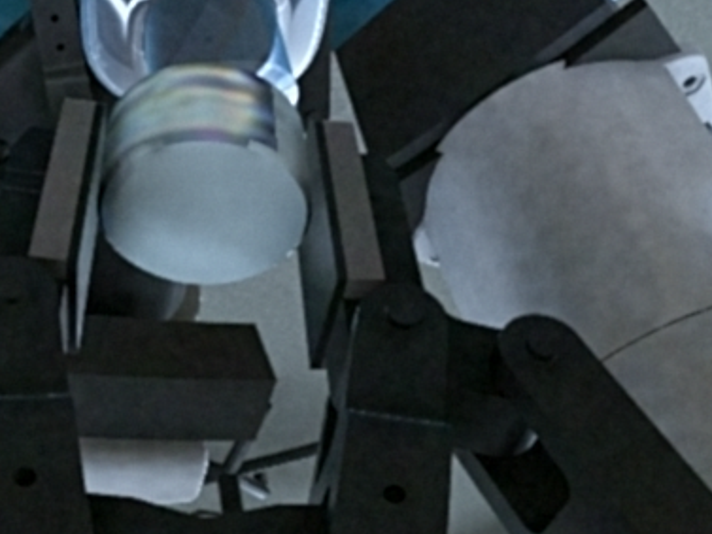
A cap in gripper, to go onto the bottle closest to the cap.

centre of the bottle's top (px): (225, 116)
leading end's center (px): (205, 142)
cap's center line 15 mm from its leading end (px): (204, 204)
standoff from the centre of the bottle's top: 5.6 mm
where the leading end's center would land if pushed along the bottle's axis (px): (201, 119)
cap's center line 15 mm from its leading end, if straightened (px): (215, 210)
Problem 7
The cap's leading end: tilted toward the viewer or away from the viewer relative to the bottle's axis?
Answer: away
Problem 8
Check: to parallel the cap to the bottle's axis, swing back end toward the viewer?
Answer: no
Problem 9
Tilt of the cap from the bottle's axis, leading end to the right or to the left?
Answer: right
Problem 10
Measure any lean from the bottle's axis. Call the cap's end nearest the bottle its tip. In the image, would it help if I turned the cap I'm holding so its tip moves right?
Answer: No
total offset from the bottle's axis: 4.2 mm
